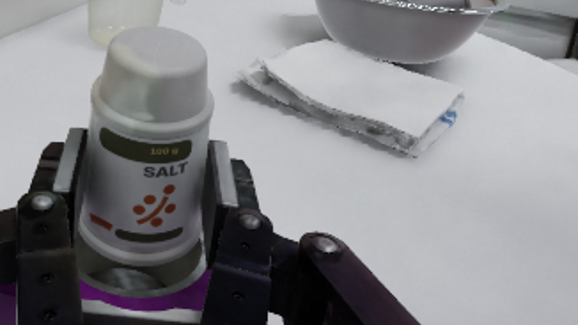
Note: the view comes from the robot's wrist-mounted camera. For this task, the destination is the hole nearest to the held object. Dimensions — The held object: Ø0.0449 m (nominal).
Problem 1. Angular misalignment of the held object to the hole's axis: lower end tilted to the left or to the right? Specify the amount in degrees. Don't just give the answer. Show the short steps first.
Lower end at [138, 216]
50 mm back along its center line: [152, 94]
If it were straight, that would be at [155, 85]
The difference has a component of 1.3 px to the left
At about 3.18 px/mm, that's 1.3 / 3.18 = 0.4 mm
Its top leans asin(0.4 / 50) = 0° that way
Answer: 0°

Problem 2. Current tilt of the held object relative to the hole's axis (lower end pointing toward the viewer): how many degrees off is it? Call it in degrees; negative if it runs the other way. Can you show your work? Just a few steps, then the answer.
Lower end at [138, 216]
50 mm back along its center line: [152, 94]
If it were straight, that would be at [155, 85]
The difference has a component of 8.5 px toward the viewer
At about 1.28 px/mm, that's 8.5 / 1.28 = 6.6 mm
Its top leans asin(6.6 / 50) = 8° that way, so its lower end points away from the viewer
Answer: -8
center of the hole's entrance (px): [132, 238]
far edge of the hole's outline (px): [137, 197]
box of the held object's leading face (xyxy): [74, 173, 202, 267]
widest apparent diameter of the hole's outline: 140 px
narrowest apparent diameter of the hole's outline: 93 px
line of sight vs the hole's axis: 52°
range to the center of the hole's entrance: 21.0 cm
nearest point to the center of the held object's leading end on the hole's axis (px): [135, 215]
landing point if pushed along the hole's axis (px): [135, 238]
